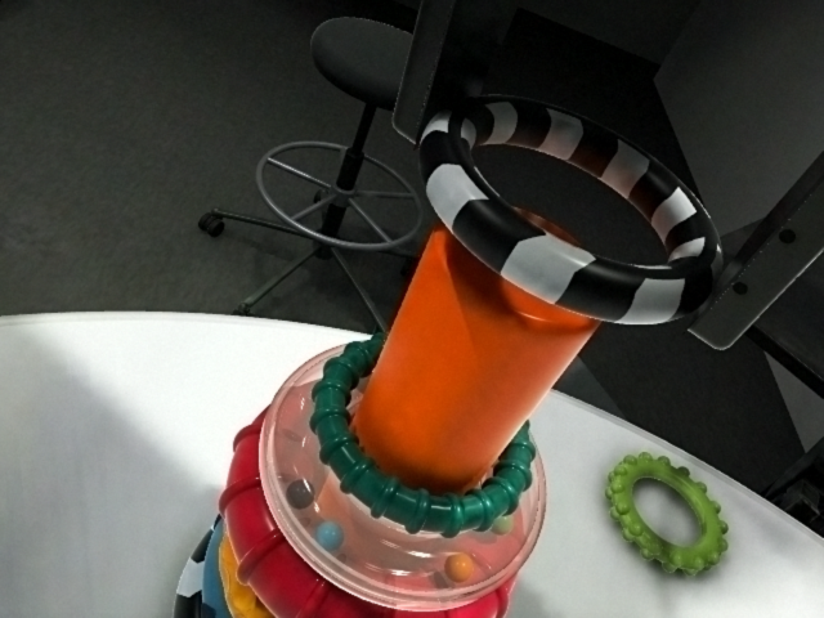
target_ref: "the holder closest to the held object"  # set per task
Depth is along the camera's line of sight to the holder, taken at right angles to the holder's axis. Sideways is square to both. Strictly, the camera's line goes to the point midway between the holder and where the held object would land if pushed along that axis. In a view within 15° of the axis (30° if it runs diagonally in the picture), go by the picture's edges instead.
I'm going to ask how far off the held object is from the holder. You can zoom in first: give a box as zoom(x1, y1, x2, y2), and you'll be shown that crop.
zoom(350, 0, 810, 460)
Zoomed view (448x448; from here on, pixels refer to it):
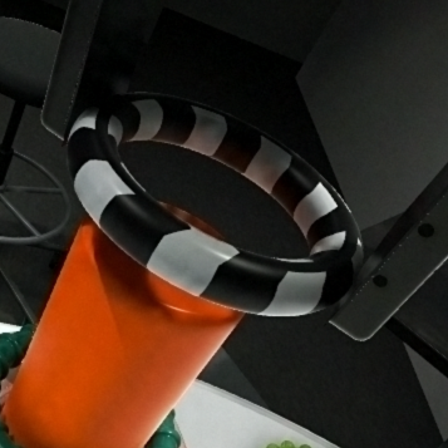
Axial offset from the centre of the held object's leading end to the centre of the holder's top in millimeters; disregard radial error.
13 mm
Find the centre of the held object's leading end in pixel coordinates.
(204, 214)
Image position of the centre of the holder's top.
(173, 248)
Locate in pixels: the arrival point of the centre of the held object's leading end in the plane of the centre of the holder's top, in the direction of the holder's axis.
(175, 263)
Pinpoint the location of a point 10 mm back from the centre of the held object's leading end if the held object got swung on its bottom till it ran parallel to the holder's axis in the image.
(228, 173)
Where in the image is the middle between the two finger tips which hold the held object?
(200, 219)
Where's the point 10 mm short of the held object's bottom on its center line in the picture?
(229, 173)
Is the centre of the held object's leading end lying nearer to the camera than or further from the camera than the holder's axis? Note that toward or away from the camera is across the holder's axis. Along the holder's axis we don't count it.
nearer
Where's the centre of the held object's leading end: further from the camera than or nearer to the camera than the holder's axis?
nearer
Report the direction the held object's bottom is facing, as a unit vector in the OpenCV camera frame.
[-0.33, 0.69, 0.64]
